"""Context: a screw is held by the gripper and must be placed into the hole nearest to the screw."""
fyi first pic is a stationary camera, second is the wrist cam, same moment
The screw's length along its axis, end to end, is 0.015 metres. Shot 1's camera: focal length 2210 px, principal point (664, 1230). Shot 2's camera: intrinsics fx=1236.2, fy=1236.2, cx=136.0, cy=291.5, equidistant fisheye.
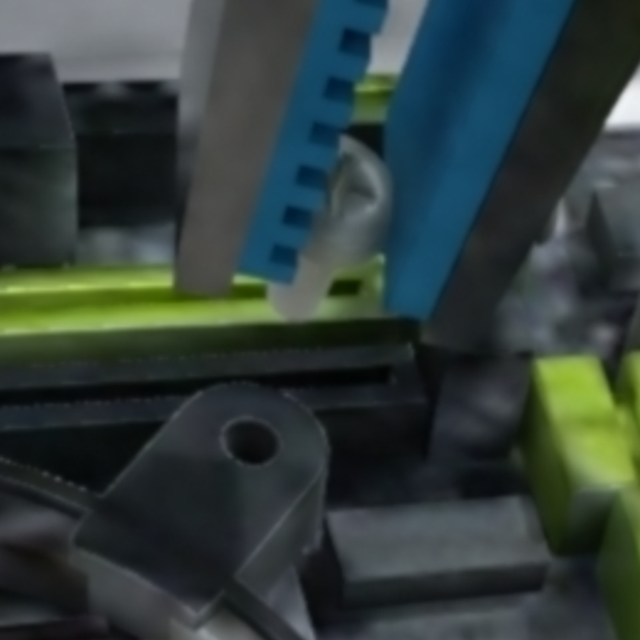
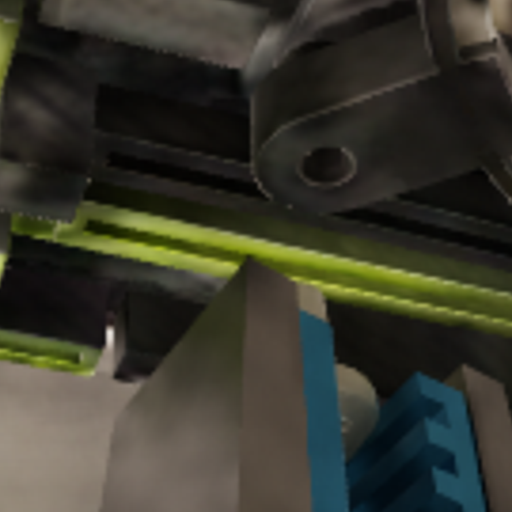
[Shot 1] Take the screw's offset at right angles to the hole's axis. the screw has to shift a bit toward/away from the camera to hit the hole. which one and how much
toward, 2.5 mm
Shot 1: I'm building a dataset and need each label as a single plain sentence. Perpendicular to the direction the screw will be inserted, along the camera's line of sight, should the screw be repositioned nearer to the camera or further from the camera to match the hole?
It should be repositioned nearer to the camera.
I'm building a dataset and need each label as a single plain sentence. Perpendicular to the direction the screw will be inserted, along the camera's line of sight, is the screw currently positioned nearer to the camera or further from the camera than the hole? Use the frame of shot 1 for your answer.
It is positioned further from the camera.
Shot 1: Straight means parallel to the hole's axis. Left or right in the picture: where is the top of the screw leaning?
Right
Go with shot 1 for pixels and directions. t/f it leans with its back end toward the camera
true
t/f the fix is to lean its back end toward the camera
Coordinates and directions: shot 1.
false
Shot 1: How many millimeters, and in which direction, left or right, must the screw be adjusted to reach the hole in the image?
2.0 mm, left
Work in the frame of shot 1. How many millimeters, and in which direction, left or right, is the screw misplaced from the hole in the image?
2.0 mm, right
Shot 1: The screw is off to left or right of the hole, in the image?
Right
